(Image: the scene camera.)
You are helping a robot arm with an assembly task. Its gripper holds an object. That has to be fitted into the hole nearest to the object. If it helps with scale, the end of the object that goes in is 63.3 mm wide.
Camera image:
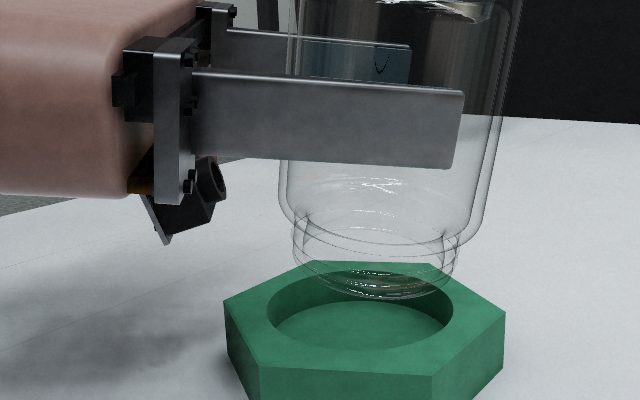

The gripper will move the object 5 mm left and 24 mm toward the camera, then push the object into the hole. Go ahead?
No. Swing the object's rear end 8° left and 6° away from the camera, pivoting on its lower end. Then make that move, and slide it straight in.
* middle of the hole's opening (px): x=358, y=304
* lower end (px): x=371, y=259
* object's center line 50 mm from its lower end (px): x=388, y=133
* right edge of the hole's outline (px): x=452, y=304
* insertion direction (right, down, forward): [0.04, 0.96, 0.26]
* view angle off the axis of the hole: 65°
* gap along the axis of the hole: 8 mm
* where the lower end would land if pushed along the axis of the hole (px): x=371, y=278
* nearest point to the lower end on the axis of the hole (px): x=358, y=284
